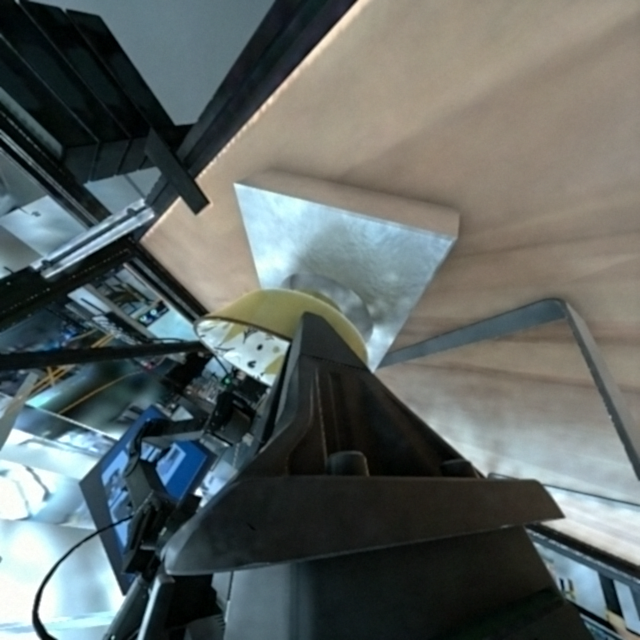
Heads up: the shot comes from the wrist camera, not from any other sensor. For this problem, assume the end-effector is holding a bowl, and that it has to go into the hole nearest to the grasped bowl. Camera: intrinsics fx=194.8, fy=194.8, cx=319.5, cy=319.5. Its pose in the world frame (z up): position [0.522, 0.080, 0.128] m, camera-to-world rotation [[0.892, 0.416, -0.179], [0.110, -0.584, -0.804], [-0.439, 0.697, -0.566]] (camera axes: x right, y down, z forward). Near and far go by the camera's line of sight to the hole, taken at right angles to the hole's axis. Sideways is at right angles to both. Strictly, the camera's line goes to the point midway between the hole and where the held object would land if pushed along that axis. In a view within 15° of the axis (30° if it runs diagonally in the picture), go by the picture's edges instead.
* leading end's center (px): (314, 311)
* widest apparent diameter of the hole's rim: 105 px
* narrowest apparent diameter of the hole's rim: 63 px
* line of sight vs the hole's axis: 54°
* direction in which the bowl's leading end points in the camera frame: [0.36, -0.78, 0.52]
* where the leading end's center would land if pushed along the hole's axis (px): (316, 307)
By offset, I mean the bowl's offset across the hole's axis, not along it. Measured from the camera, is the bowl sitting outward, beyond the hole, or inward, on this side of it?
Inward
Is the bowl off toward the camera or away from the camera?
toward the camera
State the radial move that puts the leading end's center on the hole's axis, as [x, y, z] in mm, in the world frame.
[5.9, -8.0, 0.0]
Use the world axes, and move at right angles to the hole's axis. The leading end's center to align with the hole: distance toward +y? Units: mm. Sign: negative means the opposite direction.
-8.0
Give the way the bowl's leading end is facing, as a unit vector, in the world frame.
[-0.10, 0.08, -0.99]
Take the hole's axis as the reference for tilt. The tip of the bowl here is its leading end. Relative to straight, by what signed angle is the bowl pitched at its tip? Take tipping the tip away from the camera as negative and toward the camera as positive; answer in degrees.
+3°
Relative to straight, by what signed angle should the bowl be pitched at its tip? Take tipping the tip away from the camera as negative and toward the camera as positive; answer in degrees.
-3°
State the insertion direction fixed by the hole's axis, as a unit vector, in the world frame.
[0.00, 0.00, -1.00]
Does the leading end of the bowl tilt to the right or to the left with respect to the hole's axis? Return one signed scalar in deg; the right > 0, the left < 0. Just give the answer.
-6
